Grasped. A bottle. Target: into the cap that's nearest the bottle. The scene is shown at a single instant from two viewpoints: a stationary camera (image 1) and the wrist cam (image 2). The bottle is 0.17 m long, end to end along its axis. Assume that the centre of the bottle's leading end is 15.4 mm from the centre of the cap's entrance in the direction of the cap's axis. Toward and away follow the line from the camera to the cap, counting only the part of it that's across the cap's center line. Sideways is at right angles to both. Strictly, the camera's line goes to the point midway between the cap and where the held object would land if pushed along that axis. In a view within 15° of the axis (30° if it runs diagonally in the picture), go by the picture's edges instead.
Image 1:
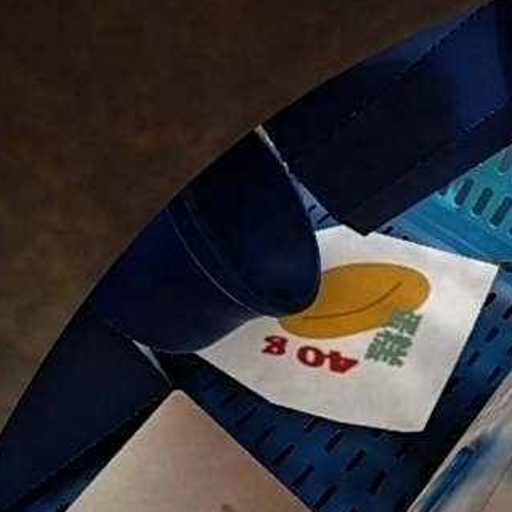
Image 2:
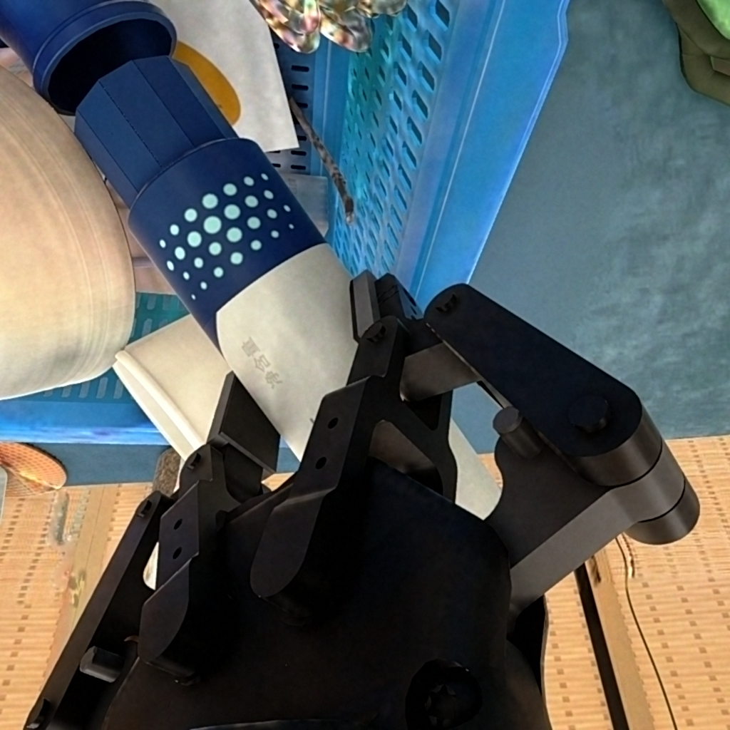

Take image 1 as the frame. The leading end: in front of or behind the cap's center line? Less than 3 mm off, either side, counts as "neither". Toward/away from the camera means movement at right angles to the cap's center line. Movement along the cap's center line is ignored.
neither
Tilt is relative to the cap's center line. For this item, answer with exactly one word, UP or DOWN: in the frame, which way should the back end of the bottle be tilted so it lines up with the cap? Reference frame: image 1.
DOWN
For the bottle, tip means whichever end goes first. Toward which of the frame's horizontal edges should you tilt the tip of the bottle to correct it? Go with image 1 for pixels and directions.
Toward the top edge
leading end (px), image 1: [310, 138]
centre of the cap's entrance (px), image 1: [263, 205]
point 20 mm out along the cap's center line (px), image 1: [347, 157]
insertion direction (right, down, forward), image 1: [-0.85, 0.31, 0.43]
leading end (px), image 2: [137, 108]
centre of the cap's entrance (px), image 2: [113, 69]
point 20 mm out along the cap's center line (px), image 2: [153, 126]
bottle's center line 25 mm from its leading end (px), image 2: [185, 175]
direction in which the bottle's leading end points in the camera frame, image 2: [-0.58, -0.81, -0.08]
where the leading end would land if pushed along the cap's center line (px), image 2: [104, 61]
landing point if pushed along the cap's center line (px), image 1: [246, 178]
